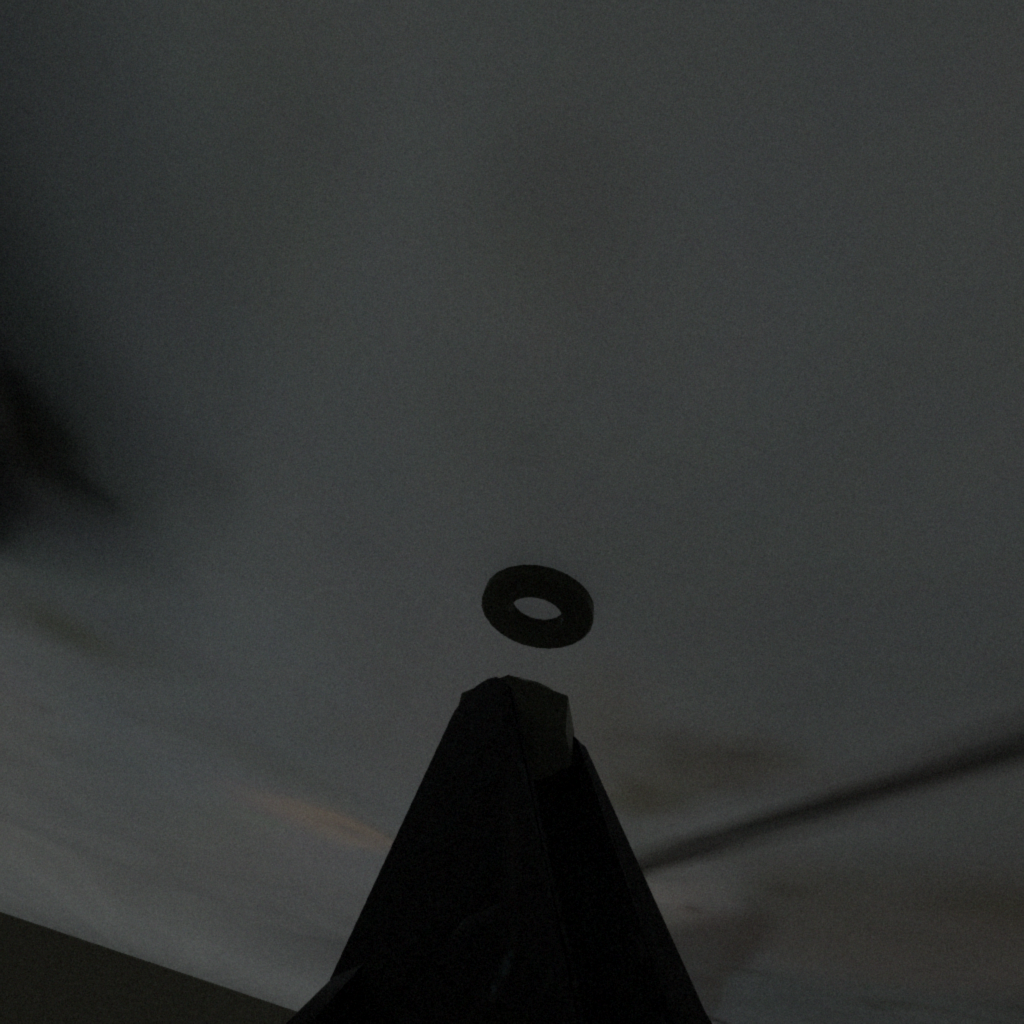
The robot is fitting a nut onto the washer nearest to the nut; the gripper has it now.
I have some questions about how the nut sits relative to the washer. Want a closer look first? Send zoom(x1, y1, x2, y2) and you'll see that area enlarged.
zoom(450, 550, 680, 780)
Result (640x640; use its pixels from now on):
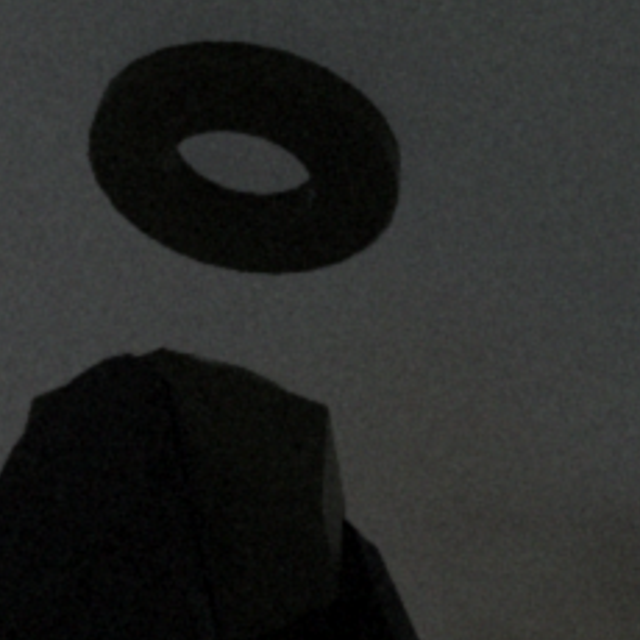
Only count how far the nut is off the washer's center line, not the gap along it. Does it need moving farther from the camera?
No.
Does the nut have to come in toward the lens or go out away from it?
in
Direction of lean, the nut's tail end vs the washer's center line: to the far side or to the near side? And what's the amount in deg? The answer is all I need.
Near side, 4.2°
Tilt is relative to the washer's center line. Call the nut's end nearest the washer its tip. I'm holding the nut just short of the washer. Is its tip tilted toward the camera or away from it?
Away from the camera.
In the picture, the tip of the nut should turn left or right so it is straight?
right
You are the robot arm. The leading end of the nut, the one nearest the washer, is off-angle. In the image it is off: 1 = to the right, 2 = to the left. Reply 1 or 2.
2
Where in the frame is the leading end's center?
(193, 436)
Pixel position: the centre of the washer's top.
(238, 182)
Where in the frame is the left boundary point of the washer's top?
(85, 146)
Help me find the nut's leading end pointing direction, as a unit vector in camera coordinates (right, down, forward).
[0.14, -0.59, 0.80]
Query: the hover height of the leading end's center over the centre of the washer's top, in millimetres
14.3 mm
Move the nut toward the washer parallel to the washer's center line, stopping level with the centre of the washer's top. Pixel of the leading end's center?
(243, 201)
